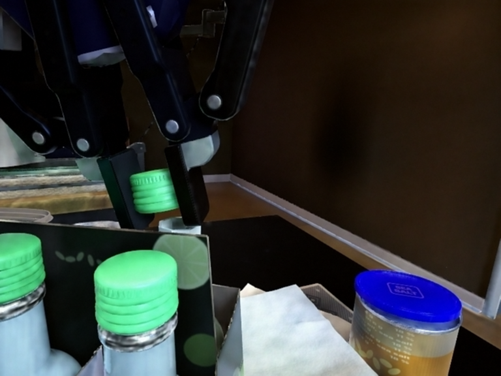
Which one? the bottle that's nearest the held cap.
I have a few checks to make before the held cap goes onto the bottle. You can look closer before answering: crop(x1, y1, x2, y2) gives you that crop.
crop(100, 140, 240, 280)
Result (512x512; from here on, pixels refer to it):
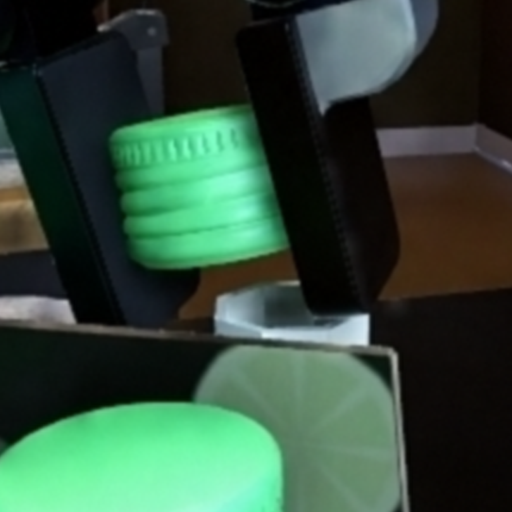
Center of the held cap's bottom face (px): (237,245)
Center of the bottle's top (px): (291,305)
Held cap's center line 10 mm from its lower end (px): (222,169)
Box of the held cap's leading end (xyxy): [133, 222, 336, 272]
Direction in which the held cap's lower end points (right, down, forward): [0.15, 0.98, 0.14]
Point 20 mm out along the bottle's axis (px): (291,157)
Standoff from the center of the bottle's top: 8 mm
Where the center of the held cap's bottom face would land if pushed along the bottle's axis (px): (238,307)
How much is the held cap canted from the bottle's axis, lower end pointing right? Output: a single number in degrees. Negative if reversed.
+10.3
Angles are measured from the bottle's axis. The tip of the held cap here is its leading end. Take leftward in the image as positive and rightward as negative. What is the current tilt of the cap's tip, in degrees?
-10.3°
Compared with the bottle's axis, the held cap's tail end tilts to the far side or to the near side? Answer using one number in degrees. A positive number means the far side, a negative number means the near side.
+7.8
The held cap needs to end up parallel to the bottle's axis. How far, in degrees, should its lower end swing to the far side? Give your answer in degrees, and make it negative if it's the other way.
+7.8
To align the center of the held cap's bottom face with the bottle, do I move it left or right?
Right
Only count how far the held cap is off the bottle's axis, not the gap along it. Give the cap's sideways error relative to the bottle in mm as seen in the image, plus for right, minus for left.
-7 mm
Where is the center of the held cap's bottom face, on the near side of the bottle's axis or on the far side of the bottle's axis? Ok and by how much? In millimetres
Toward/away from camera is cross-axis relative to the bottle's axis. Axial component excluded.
0 mm
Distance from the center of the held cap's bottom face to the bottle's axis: 7 mm
